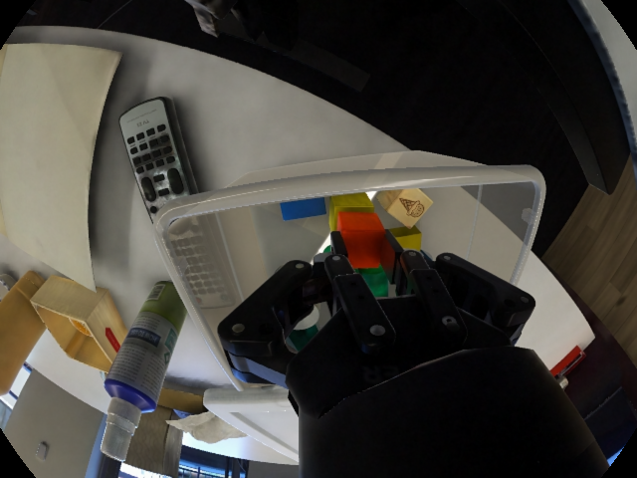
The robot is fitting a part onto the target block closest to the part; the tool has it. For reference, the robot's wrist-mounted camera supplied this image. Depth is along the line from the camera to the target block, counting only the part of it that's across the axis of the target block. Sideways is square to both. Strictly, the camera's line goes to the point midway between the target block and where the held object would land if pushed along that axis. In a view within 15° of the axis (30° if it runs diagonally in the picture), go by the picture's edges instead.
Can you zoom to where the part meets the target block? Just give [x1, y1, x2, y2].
[310, 170, 410, 270]
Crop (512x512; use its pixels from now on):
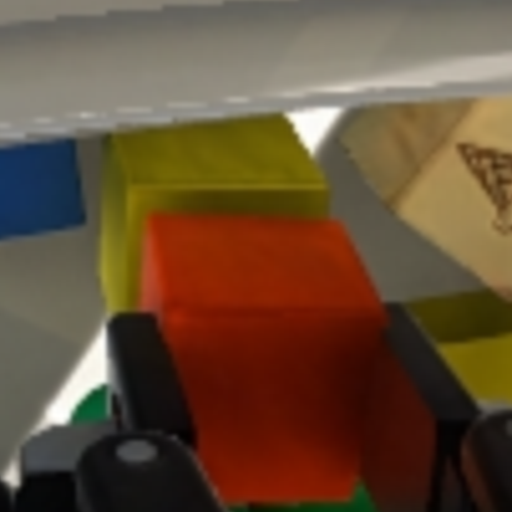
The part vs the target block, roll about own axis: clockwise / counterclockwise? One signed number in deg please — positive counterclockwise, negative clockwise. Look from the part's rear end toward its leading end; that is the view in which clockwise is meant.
-2
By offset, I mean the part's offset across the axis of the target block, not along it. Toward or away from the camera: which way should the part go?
Toward the camera
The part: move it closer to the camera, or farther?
Closer
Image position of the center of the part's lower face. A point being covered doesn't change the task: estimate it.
(234, 306)
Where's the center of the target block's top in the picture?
(226, 279)
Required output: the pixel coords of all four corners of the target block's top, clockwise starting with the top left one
(127, 187), (335, 185), (314, 363), (120, 370)
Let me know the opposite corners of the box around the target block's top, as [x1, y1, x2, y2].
[120, 185, 335, 370]
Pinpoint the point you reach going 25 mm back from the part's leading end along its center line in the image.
(268, 400)
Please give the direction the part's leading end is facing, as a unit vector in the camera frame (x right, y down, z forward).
[-0.06, -0.52, 0.85]
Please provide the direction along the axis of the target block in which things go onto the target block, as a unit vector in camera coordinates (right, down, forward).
[-0.07, -0.51, 0.86]
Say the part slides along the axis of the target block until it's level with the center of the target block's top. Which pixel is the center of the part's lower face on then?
(228, 292)
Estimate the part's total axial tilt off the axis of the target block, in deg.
1 deg
